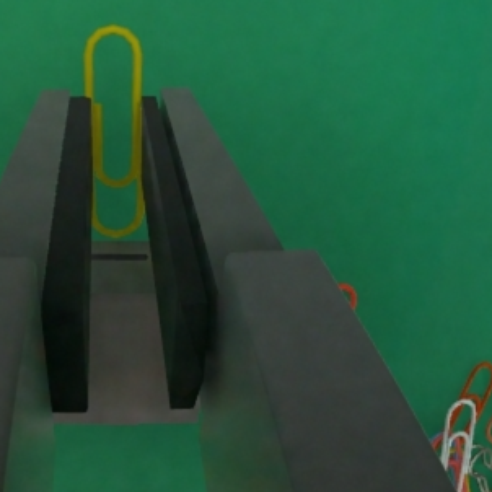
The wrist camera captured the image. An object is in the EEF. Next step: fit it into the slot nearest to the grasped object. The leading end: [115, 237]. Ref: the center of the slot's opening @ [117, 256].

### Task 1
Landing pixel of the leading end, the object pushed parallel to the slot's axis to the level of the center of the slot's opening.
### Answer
[115, 247]
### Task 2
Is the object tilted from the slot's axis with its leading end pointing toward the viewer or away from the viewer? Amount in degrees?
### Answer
0.7° away
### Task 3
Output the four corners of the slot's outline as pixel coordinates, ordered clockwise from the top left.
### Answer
[86, 253], [147, 254], [148, 260], [86, 259]
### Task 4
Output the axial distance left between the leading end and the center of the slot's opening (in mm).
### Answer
1.8
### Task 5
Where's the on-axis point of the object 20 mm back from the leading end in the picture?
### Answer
[116, 114]
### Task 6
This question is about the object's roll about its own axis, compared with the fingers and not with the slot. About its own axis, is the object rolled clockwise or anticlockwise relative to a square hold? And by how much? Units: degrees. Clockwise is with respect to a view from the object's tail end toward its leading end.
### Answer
1.8° clockwise
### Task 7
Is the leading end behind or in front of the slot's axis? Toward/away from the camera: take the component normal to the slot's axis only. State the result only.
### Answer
Behind
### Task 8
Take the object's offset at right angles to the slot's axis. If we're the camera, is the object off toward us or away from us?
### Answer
away from us
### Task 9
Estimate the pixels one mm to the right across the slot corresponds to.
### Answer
6.6
